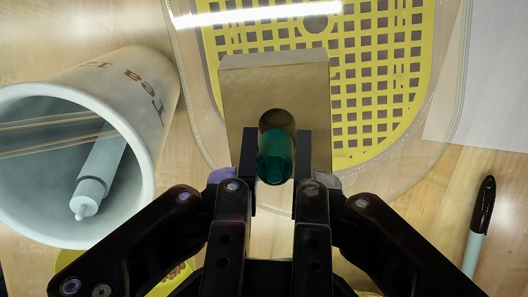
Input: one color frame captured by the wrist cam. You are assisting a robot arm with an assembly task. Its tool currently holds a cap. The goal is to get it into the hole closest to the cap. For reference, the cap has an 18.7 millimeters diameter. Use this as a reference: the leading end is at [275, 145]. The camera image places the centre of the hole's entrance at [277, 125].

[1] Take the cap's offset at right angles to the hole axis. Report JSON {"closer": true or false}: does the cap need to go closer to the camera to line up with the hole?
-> {"closer": true}
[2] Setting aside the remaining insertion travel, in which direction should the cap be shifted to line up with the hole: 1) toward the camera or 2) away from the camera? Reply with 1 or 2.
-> 1
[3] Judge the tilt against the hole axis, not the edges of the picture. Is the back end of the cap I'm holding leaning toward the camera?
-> Yes.
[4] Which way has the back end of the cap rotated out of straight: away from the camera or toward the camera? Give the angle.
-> Toward the camera, 5°
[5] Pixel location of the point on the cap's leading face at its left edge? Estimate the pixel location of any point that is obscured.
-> [258, 144]
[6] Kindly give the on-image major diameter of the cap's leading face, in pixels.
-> 36
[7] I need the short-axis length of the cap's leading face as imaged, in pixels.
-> 33
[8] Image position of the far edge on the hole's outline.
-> [276, 141]
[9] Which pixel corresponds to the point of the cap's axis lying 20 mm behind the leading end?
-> [275, 161]
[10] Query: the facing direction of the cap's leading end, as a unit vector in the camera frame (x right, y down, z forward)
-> [0.04, -0.39, 0.92]
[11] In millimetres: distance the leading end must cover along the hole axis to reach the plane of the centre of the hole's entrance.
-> 7 mm
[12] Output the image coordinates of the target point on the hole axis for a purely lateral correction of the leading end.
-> [276, 131]
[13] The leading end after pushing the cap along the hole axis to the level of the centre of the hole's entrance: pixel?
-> [276, 139]
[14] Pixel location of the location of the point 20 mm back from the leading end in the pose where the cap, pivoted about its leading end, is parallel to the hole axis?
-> [274, 164]
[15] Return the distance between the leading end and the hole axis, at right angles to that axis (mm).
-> 8
